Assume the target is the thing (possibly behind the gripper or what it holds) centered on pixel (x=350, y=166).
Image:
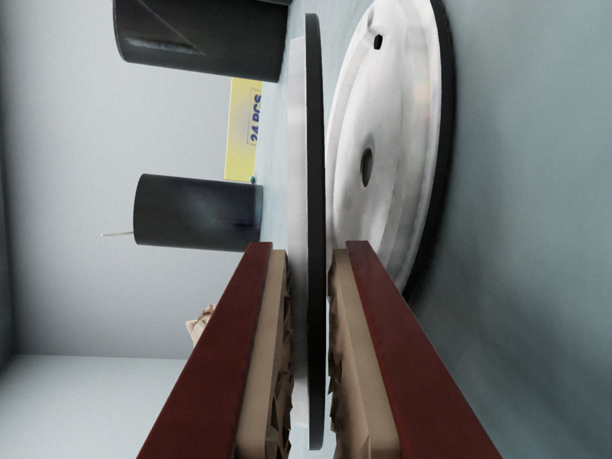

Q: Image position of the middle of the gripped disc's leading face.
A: [317, 231]

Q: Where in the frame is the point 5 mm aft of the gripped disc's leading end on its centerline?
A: [296, 231]

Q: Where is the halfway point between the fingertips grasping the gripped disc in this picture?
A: [309, 313]

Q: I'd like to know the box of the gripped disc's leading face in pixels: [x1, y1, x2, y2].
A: [313, 13, 326, 449]

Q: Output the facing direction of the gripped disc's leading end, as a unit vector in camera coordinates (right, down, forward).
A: [1.00, -0.01, 0.00]

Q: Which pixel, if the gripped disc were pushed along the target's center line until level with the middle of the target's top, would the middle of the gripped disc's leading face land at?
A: [360, 235]

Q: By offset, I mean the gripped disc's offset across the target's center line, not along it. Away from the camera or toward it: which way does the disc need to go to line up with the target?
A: away

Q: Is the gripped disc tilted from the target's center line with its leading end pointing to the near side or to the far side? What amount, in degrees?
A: Near side, 9°

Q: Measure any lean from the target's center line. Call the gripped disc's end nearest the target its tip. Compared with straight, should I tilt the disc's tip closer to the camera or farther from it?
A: Farther from the camera.

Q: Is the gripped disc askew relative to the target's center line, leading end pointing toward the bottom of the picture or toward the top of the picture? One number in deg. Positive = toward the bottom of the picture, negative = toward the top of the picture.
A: -6

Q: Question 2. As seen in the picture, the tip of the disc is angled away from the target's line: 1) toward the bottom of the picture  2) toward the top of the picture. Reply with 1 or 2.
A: 2
